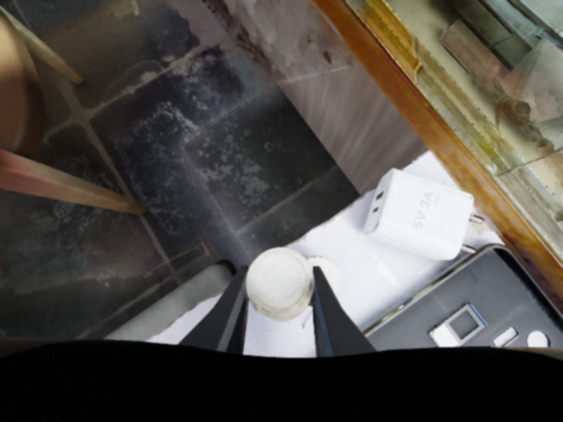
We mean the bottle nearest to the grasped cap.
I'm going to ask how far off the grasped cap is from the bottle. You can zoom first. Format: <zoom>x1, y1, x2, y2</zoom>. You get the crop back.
<zoom>190, 180, 370, 360</zoom>
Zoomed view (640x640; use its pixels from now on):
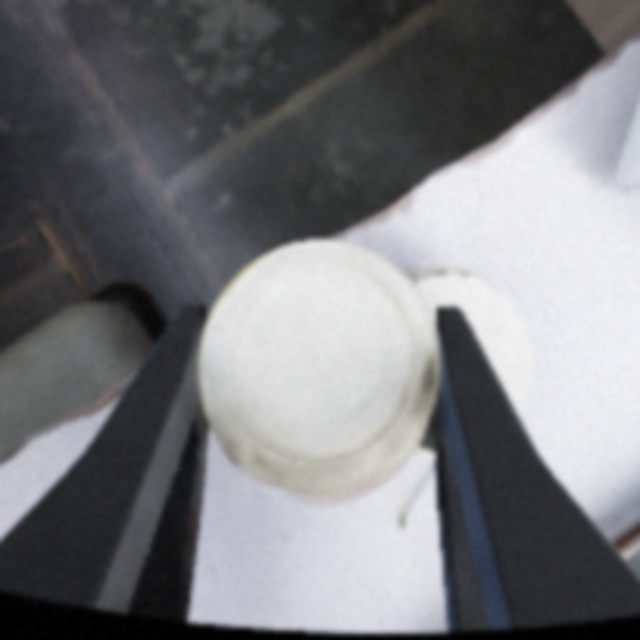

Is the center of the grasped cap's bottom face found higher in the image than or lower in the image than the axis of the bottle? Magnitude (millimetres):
lower, 2.1 mm

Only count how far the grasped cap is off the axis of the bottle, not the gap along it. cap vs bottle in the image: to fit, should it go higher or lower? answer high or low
high

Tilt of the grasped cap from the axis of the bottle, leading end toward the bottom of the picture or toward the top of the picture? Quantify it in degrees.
down, 15°

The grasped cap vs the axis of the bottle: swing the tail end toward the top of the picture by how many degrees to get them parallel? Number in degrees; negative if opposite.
-15

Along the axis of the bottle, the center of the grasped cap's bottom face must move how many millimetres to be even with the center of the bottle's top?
Can't tell exactly from nearly end-on: about 2 to 18 mm. A side view would help.

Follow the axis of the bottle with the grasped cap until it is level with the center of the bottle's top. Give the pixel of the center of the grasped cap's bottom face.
(321, 377)

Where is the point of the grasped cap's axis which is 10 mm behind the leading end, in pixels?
(318, 365)

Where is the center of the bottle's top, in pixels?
(449, 362)

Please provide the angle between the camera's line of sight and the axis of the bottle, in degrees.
7°

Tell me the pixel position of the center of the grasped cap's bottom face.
(321, 380)

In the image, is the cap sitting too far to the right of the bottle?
No

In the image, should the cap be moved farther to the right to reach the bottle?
Yes

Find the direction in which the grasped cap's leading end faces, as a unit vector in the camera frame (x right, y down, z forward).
[0.03, 0.43, 0.90]

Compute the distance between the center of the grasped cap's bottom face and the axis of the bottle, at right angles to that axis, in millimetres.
18.3 mm
